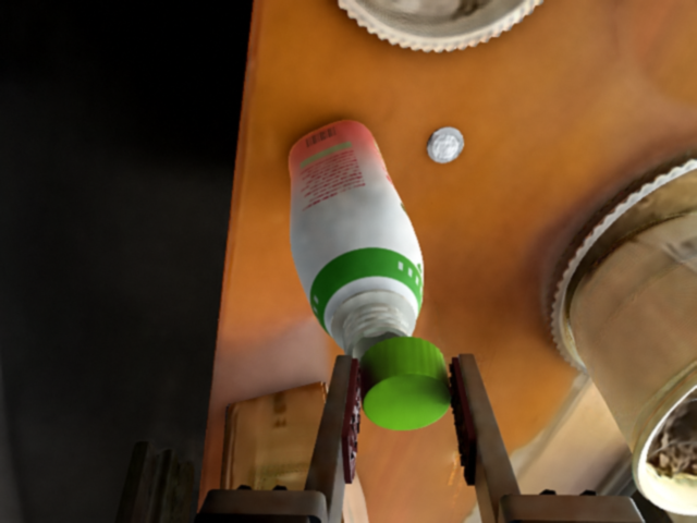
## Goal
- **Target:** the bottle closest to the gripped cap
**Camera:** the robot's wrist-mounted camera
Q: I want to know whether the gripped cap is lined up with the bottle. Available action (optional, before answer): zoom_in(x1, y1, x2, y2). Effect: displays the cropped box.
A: zoom_in(300, 240, 460, 400)
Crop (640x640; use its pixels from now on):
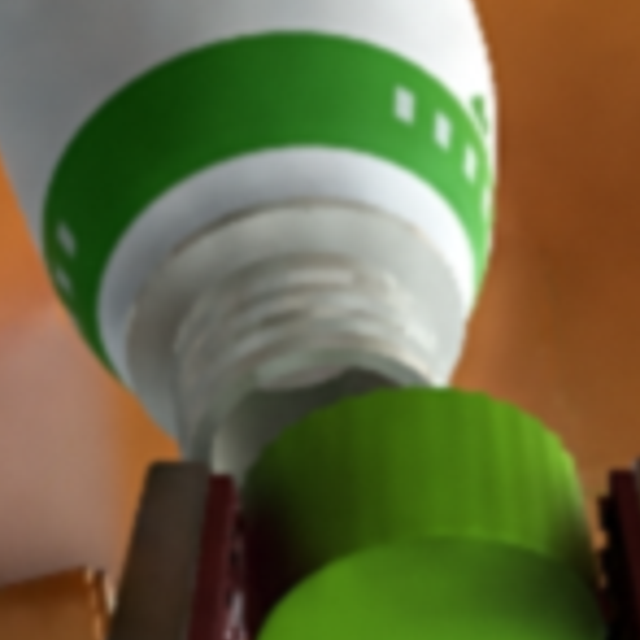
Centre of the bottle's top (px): (320, 447)
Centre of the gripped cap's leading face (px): (406, 510)
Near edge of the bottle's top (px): (295, 351)
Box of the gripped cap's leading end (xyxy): [233, 385, 578, 623]
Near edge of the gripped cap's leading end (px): (377, 389)
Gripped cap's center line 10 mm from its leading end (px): (420, 598)
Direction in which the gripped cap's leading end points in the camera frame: [-0.04, -0.58, 0.81]
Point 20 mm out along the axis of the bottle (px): (358, 613)
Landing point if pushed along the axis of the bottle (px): (388, 446)
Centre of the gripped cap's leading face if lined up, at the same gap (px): (335, 512)
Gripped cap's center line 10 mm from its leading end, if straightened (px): (428, 595)
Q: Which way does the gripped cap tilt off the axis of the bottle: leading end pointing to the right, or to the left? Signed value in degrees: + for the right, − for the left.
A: 4
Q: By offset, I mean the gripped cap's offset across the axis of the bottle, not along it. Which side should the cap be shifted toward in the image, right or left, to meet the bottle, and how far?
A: Left, 6.3 mm
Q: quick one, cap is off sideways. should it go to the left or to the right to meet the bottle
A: to the left
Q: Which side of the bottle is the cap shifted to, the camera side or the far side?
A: The far side, 2.0 mm.
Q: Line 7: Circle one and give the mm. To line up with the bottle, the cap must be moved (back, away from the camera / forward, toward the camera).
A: Forward, toward the camera, 2.0 mm
